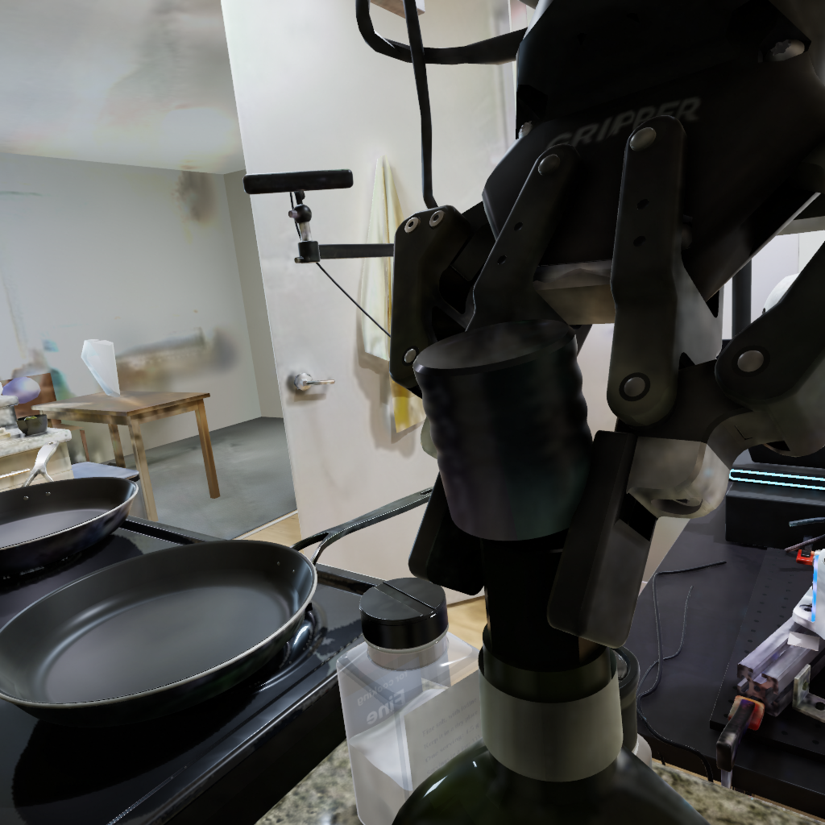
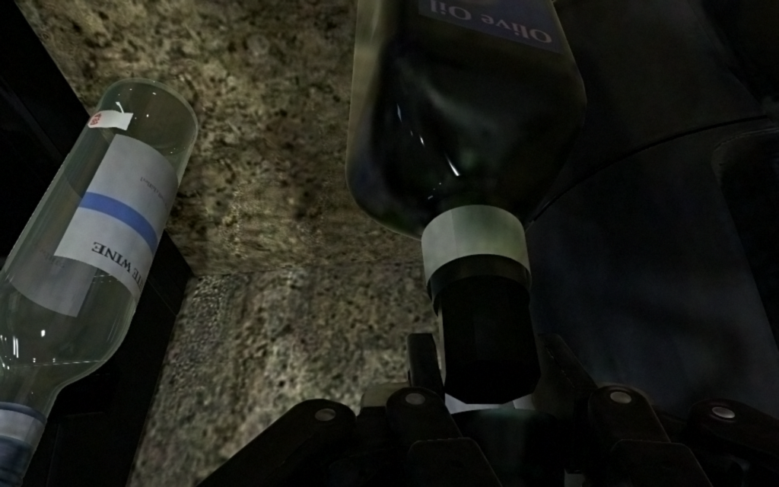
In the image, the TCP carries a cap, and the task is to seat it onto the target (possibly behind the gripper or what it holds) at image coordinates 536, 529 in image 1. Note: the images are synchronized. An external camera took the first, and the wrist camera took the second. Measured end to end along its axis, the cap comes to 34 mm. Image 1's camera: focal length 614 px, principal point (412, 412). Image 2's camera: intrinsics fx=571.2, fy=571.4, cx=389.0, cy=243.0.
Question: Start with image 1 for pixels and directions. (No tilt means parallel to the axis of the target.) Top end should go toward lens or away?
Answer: away
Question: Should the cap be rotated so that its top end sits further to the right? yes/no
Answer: yes
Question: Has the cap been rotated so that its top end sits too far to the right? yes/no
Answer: no
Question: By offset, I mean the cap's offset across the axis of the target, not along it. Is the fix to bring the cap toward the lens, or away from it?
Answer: Away from the lens, 4.0 mm.
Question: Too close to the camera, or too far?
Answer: Too close.
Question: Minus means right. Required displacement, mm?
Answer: -2.3 mm
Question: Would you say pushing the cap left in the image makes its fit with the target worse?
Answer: Yes
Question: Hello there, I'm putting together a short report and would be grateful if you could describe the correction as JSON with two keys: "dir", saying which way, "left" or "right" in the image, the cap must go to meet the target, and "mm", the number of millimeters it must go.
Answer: {"dir": "right", "mm": 2.3}
